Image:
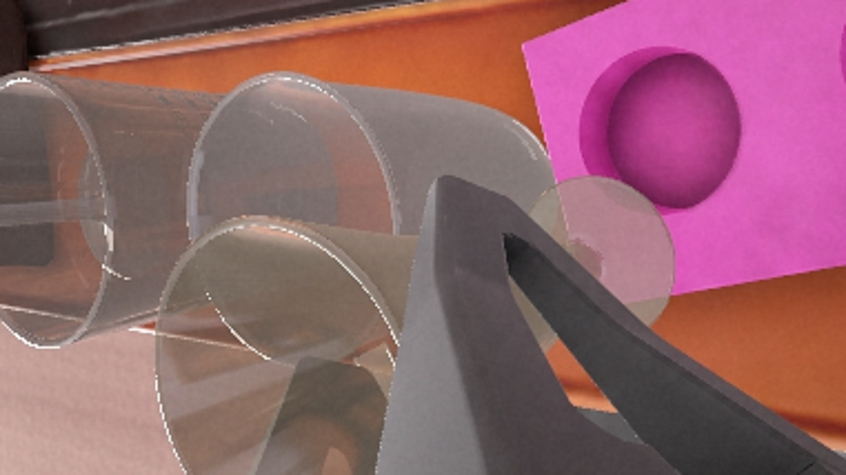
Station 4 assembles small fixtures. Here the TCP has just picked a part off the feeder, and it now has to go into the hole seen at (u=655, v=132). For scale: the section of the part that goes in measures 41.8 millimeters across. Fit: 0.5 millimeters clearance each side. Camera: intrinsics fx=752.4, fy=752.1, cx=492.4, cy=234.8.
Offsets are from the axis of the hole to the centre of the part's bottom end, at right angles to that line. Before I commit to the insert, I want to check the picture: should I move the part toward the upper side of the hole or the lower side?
Move it toward the upper side in the picture.
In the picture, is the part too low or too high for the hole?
It's too low in the picture.
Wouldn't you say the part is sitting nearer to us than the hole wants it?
No
